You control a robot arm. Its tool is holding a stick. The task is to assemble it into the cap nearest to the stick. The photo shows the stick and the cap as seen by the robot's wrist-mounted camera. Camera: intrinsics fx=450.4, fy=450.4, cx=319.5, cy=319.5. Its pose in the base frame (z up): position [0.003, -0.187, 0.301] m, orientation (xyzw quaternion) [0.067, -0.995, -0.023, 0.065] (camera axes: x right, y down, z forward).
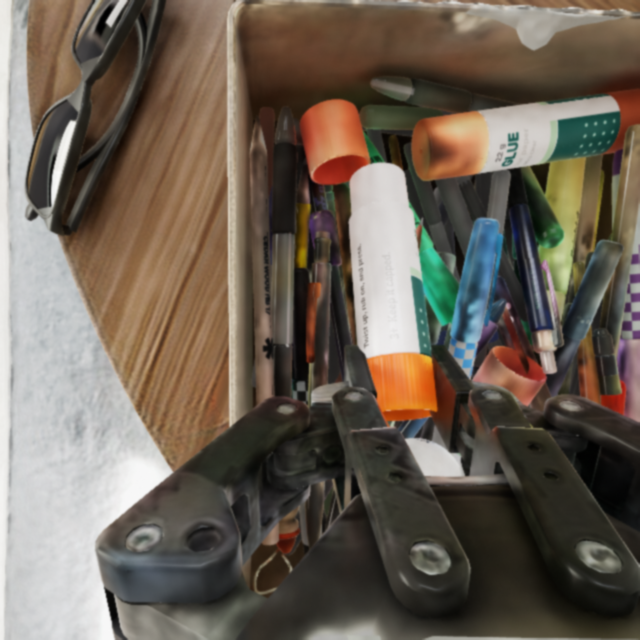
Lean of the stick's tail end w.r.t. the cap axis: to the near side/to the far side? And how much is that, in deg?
near side, 14°

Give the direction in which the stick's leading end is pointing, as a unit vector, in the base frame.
[0.11, -0.90, -0.41]

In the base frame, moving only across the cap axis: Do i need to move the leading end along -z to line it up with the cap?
yes

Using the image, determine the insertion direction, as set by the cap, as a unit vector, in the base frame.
[0.31, -0.92, -0.22]

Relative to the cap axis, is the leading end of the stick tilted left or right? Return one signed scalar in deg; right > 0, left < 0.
7

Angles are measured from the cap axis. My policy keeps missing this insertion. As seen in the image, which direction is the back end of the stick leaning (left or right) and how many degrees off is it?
Left, 7 degrees

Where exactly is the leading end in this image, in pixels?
(377, 181)

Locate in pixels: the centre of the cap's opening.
(340, 170)

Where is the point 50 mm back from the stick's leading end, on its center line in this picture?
(387, 288)

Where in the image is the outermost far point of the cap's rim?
(344, 181)

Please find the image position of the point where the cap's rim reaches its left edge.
(313, 178)

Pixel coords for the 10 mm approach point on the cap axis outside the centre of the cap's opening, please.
(345, 192)

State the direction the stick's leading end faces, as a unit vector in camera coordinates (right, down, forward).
[-0.04, -0.93, 0.36]

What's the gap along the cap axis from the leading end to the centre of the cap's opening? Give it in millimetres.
8.6 mm

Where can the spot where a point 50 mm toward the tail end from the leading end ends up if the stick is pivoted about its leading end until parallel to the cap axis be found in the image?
(405, 294)

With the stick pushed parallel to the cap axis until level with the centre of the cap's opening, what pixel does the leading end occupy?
(372, 162)

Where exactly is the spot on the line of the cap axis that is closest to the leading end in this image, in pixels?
(344, 189)
